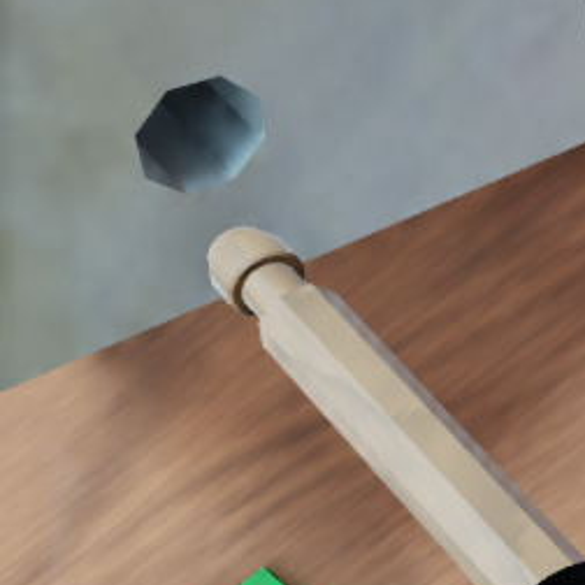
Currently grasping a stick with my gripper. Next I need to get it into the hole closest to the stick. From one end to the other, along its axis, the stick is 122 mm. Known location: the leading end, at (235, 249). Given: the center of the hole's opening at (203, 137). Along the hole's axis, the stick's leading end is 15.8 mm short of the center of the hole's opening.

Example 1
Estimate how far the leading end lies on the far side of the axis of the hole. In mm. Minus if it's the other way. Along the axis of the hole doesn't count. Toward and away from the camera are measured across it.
-4
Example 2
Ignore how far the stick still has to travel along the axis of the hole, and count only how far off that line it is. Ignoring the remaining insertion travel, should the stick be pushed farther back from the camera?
Yes.
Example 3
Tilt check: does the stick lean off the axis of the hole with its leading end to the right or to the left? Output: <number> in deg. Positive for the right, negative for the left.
+1
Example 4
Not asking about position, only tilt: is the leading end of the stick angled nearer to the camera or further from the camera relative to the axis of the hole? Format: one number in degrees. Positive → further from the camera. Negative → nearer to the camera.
+6
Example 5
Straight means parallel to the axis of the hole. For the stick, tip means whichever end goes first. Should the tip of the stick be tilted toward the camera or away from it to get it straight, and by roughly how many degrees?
Toward the camera, 6°
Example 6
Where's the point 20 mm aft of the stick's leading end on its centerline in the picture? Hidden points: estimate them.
(351, 375)
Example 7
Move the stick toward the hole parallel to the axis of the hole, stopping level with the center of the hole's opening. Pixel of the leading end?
(140, 151)
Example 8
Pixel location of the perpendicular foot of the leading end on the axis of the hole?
(296, 230)
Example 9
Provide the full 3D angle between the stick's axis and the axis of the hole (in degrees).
6
